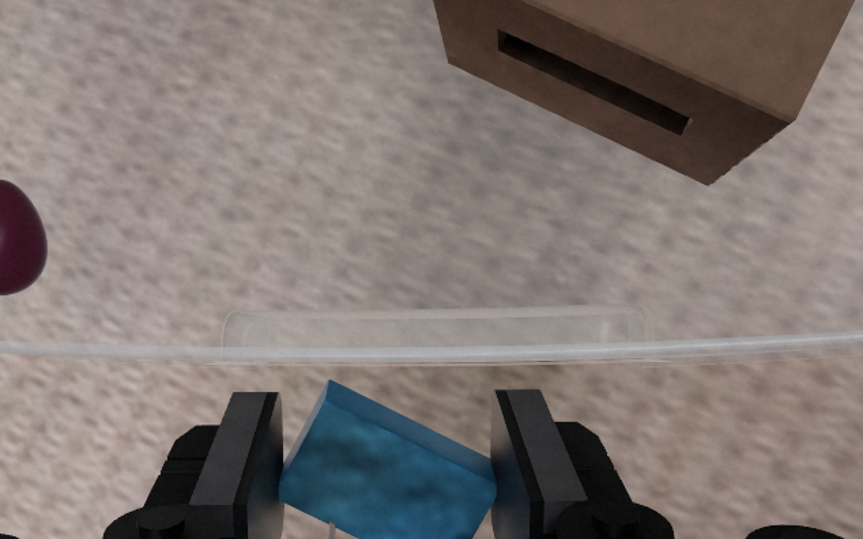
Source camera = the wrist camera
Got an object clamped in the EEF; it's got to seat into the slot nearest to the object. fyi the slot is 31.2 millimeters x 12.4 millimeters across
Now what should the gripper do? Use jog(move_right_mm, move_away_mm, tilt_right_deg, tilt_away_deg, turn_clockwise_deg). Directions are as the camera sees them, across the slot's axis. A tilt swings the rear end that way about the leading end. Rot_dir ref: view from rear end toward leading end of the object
jog(0.0, -0.2, 2, -12, -14)
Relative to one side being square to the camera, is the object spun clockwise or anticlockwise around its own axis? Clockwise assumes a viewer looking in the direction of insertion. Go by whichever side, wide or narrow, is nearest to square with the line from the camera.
clockwise
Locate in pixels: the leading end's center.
[414, 430]
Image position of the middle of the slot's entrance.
[590, 83]
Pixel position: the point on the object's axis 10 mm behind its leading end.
[382, 487]
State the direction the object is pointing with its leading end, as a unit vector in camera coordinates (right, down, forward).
[0.46, -0.87, -0.16]
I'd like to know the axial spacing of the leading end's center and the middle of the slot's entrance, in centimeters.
5.82 cm
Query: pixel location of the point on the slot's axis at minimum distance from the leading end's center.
[414, 430]
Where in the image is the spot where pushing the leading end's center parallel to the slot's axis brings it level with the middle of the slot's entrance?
[590, 83]
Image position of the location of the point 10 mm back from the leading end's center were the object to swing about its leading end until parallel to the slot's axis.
[382, 491]
